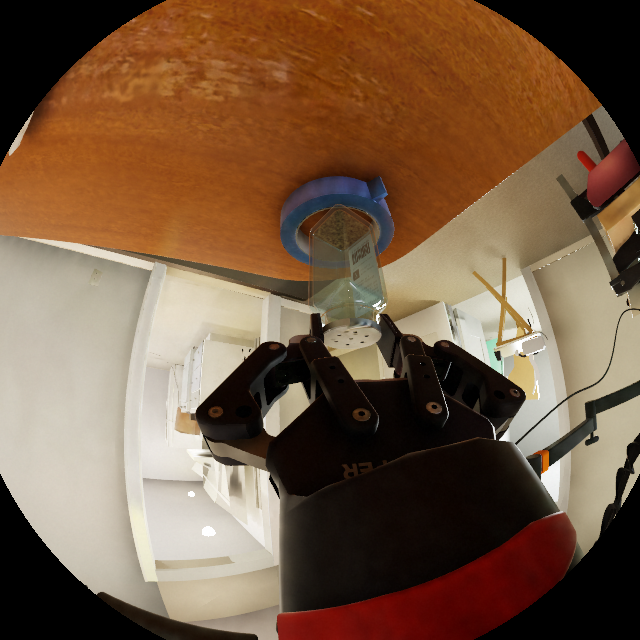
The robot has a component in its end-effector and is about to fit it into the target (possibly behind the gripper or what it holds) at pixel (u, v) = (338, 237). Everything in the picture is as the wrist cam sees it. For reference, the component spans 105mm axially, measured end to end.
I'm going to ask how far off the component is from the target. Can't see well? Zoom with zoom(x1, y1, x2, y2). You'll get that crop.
zoom(200, 130, 450, 380)
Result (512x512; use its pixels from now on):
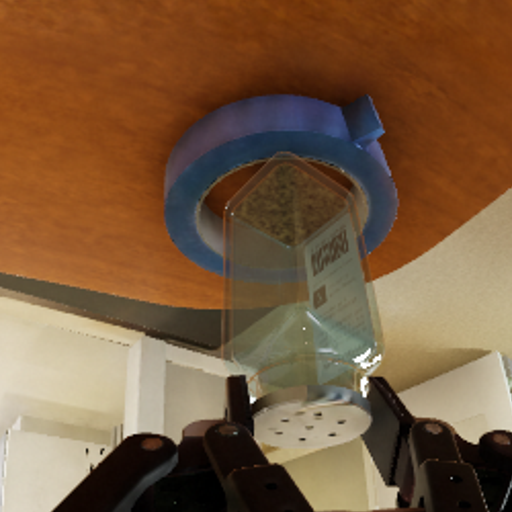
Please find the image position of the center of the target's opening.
(282, 220)
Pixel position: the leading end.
(288, 199)
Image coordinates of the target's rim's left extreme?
(200, 230)
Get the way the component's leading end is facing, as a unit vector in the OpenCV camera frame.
[-0.01, -0.89, 0.46]
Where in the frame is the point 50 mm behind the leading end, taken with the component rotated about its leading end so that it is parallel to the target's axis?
(300, 294)
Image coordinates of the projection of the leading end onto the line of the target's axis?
(283, 225)
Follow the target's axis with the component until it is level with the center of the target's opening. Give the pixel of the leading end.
(288, 193)
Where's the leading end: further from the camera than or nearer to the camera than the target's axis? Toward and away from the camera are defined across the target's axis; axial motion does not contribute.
nearer
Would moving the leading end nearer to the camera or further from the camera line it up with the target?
further
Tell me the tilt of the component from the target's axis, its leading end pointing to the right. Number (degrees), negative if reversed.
1.1
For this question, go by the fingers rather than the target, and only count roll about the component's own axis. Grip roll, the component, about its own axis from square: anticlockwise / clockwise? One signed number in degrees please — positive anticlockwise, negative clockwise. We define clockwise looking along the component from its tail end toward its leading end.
-33.3
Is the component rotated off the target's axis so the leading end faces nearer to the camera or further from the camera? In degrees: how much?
further, 5.0 deg
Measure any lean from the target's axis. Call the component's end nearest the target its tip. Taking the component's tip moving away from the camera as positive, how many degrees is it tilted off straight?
5.0°
